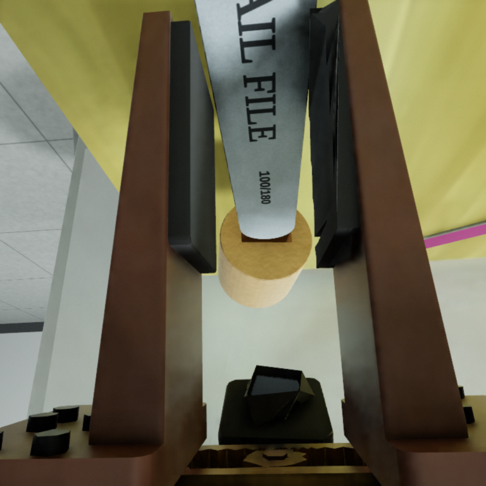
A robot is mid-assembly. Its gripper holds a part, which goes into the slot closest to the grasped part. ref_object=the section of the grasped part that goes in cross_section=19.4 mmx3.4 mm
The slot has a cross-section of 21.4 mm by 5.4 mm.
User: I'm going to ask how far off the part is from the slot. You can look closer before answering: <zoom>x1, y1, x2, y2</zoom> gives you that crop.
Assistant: <zoom>140, 120, 350, 330</zoom>
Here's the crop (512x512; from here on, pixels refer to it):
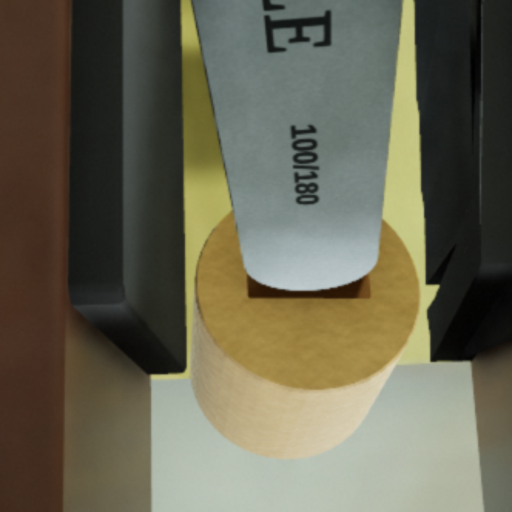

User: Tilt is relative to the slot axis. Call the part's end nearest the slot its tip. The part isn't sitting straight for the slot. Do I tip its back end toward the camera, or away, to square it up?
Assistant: Away

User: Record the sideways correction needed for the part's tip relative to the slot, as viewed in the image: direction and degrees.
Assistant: Left, 8°

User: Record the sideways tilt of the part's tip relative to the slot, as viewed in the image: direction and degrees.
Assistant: Right, 8°

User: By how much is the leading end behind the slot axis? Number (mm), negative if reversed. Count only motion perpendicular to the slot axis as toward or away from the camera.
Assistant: -8.0

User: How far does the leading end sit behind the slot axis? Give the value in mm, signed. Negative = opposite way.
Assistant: -8.0
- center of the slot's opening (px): (308, 284)
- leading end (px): (311, 280)
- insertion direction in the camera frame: [-0.08, 0.43, 0.90]
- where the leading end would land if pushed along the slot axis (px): (298, 324)
